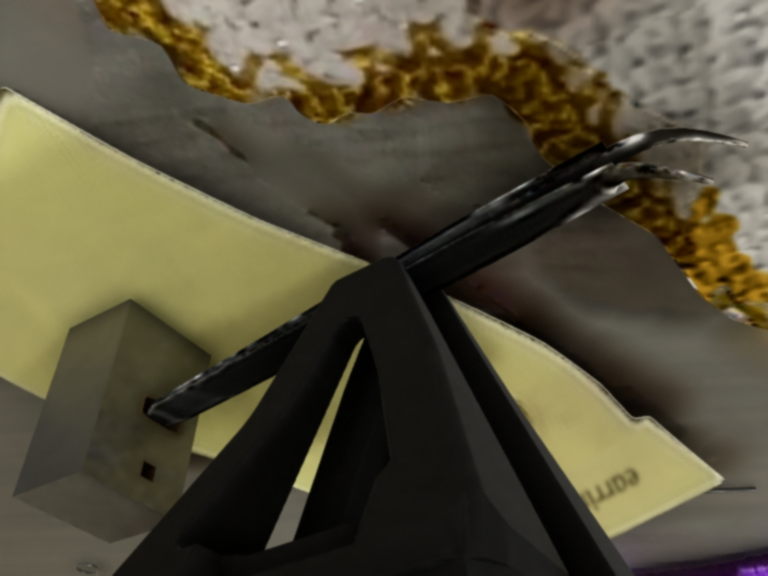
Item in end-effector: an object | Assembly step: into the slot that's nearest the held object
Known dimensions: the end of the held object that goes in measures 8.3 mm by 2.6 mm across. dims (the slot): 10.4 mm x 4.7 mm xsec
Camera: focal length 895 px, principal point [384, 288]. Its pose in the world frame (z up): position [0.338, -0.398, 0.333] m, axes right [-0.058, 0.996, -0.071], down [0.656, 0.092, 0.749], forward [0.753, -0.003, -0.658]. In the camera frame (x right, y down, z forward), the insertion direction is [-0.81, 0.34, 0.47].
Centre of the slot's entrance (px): [161, 414]
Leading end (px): [158, 417]
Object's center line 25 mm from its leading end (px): [246, 369]
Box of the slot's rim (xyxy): [142, 396, 180, 432]
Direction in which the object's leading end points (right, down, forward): [-0.81, 0.44, 0.38]
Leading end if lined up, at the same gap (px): [171, 410]
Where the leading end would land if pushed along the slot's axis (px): [148, 421]
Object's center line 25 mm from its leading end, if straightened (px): [244, 383]

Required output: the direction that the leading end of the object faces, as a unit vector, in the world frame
[0.62, -0.77, 0.14]

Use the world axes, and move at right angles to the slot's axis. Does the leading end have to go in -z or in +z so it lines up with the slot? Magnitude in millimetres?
3.4 mm -z

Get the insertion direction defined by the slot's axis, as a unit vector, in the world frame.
[0.63, -0.78, 0.00]

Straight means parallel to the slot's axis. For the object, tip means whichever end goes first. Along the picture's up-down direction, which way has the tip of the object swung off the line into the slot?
Downward

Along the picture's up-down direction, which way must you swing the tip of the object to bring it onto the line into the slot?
Upward

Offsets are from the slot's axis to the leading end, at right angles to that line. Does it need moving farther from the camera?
Yes.

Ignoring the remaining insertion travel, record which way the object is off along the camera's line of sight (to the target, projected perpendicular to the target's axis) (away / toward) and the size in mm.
Toward, 4.5 mm

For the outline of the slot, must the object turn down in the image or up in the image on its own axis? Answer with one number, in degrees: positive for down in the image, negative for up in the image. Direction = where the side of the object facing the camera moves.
-1.2

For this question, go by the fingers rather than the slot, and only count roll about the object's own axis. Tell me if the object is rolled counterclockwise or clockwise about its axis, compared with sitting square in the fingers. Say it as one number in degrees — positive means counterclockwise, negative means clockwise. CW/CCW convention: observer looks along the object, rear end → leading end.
3.1

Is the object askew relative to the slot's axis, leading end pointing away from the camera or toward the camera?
Toward
